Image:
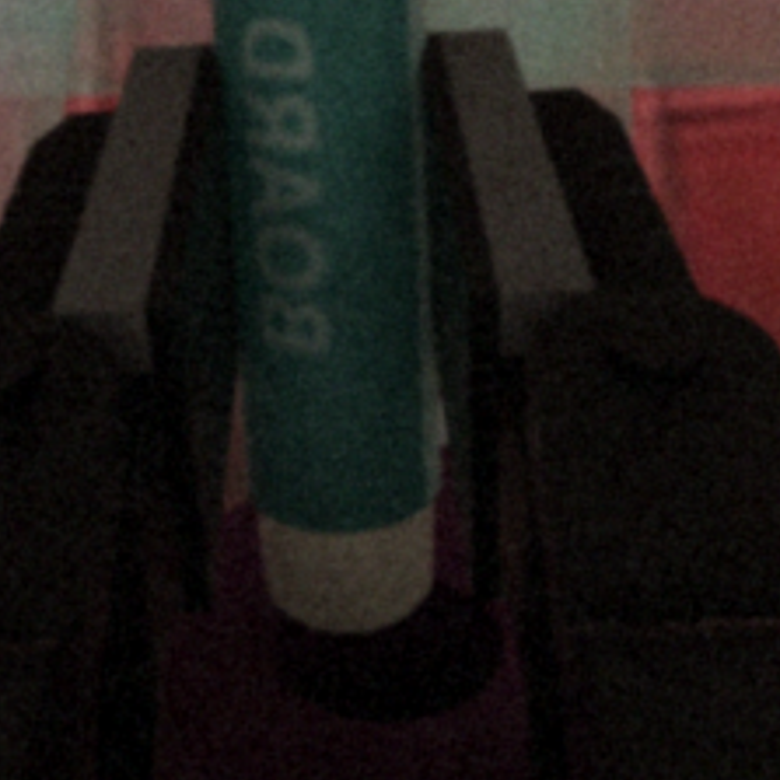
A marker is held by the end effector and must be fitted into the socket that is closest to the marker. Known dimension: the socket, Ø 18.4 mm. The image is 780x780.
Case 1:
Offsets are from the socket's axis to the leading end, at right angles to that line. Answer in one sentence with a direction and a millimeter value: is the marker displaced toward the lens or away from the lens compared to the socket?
It is displaced 4.8 mm away from the lens.
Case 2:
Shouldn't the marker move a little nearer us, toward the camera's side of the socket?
Yes
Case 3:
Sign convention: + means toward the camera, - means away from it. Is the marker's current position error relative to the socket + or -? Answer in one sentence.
The error is -.
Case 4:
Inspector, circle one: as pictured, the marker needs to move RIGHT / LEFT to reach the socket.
Right
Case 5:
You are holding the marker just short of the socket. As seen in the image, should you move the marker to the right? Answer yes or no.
Yes
